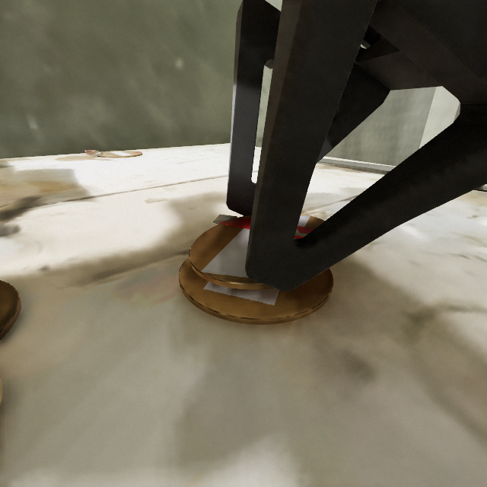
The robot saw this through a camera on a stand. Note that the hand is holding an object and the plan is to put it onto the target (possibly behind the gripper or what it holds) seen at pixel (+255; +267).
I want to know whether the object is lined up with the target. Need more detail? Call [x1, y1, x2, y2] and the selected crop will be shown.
[80, 120, 370, 410]
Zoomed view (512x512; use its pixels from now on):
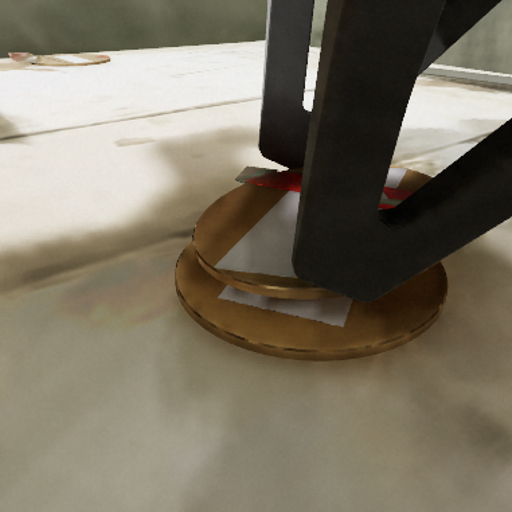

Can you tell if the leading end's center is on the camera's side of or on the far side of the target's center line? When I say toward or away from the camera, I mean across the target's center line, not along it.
Far side

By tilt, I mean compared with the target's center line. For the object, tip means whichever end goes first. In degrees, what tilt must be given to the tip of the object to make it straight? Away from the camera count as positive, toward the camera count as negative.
-2°

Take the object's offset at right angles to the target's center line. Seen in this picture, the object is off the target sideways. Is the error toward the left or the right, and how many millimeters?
Toward the right, 2.6 mm
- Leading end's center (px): (324, 219)
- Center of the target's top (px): (310, 260)
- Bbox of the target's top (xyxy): [174, 206, 447, 350]
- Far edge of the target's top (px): (314, 206)
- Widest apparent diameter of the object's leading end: 270 px
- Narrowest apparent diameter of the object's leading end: 127 px
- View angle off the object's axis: 63°
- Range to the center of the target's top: 10.3 cm
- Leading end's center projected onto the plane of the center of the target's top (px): (322, 249)
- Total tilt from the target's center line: 9°
